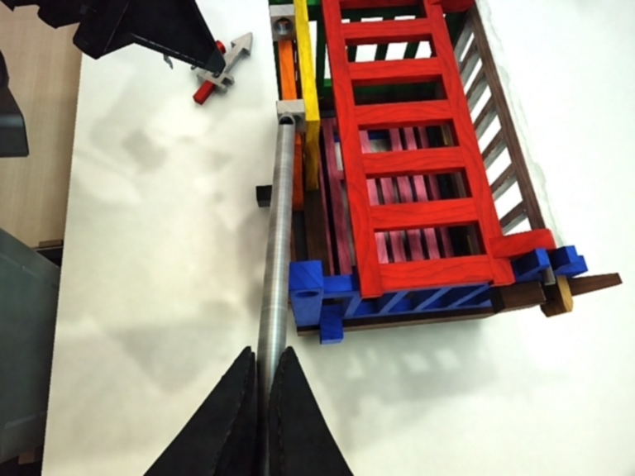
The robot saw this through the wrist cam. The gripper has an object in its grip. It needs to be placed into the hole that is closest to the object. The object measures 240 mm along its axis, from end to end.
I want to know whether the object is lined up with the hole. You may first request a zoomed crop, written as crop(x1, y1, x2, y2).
crop(230, 80, 340, 190)
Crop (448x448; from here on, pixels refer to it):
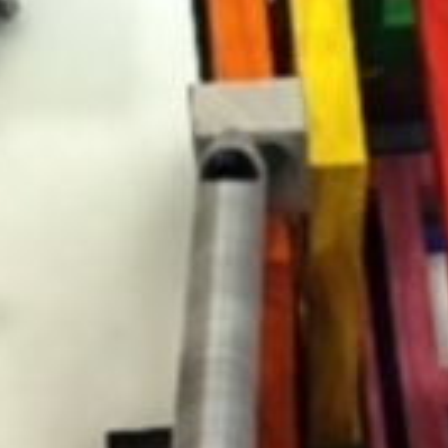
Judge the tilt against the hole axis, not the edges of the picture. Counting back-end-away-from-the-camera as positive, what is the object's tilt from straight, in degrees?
-20 degrees
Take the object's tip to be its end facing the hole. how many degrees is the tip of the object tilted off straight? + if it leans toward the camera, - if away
-20°
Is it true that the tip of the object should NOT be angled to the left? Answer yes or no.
no
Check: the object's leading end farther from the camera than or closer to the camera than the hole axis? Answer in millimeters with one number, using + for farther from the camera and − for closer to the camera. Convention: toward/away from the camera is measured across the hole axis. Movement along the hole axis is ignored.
-11.6
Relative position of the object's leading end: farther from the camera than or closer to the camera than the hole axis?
closer
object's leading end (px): (234, 144)
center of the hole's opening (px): (252, 168)
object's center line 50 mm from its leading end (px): (214, 435)
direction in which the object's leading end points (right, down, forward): [-0.01, -0.76, 0.65]
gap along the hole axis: 5.0 mm
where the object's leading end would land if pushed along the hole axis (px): (231, 109)
